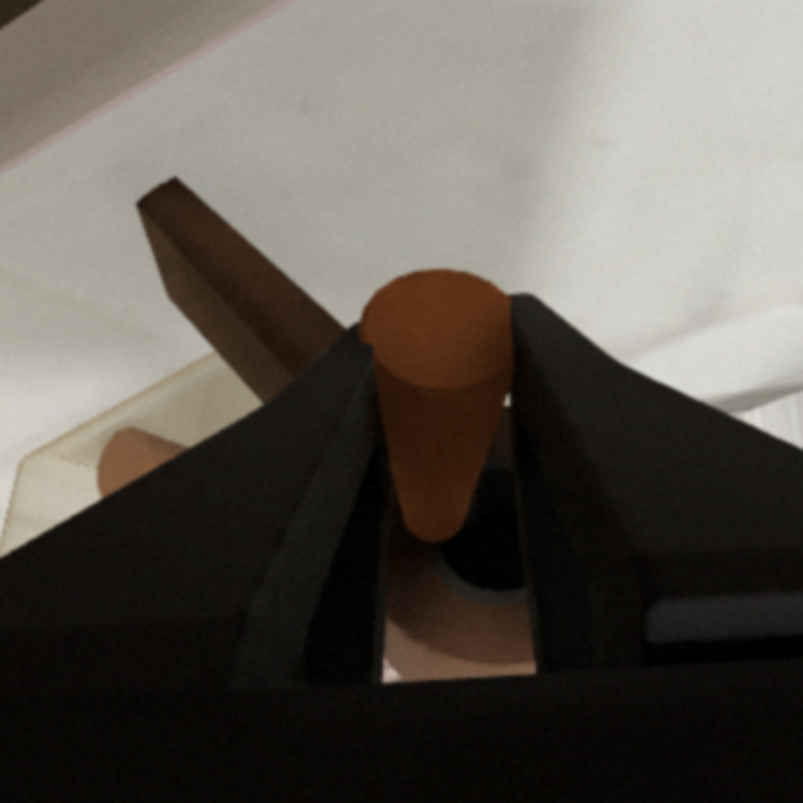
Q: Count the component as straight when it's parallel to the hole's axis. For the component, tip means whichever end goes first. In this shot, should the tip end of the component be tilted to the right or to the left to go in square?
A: It should be tilted to the left.

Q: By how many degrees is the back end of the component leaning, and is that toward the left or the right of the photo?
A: 1.5°, toward the left.

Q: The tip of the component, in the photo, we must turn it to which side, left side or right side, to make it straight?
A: left

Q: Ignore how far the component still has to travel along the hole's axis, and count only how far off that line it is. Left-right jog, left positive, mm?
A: -9 mm

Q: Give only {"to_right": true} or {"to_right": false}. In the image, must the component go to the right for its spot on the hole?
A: {"to_right": true}

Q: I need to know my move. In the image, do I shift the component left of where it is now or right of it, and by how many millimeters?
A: Right of it, 9 mm

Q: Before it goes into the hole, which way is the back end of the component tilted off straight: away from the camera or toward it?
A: The back end is tilted 10.2° away from the camera.
